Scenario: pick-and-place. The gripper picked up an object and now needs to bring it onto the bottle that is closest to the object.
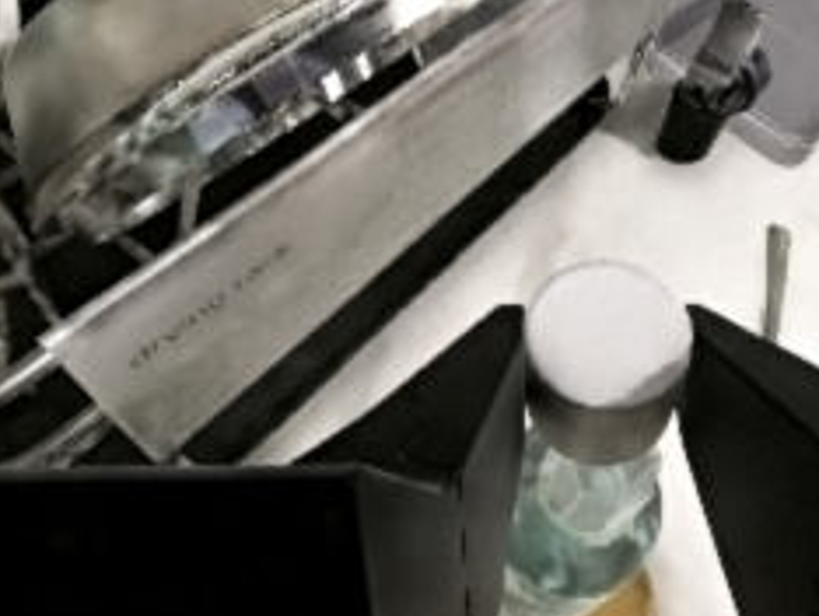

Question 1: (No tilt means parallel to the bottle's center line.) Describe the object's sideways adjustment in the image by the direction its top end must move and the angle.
Right, 9°
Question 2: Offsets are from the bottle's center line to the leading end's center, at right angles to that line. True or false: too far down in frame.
False
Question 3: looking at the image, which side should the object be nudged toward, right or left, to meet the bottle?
right
